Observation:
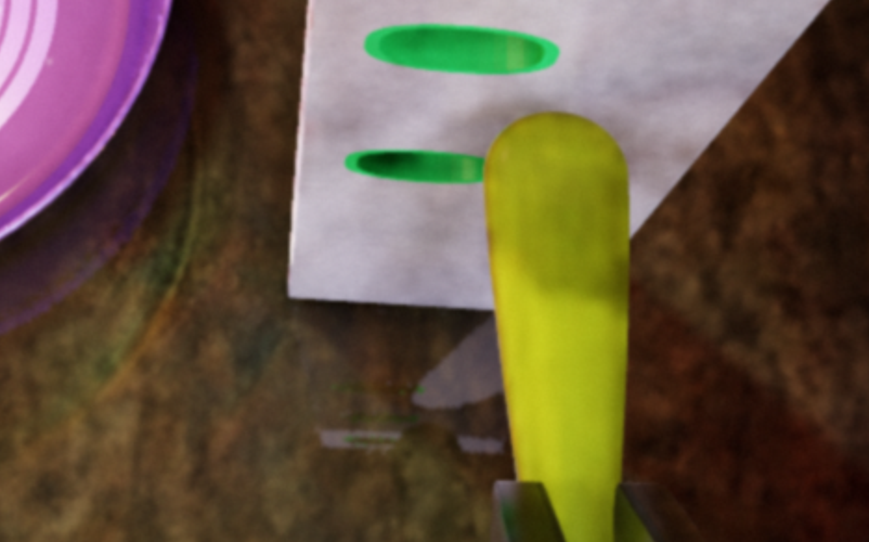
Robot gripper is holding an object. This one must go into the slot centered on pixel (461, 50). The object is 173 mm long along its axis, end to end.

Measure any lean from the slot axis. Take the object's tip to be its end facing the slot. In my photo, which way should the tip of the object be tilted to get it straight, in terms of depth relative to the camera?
Away from the camera
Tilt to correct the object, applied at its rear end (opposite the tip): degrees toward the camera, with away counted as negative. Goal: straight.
7.1°
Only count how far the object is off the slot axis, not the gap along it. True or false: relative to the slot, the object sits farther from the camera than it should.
True
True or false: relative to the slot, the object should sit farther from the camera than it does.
False
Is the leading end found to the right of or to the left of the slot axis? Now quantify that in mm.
14 mm right
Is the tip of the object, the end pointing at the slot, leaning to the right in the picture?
No
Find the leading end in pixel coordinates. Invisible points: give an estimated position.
(552, 112)
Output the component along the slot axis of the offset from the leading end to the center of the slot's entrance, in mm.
4
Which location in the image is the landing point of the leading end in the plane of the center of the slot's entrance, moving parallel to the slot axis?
(552, 90)
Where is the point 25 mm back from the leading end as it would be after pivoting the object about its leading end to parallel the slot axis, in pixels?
(553, 259)
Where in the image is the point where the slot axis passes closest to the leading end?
(461, 73)
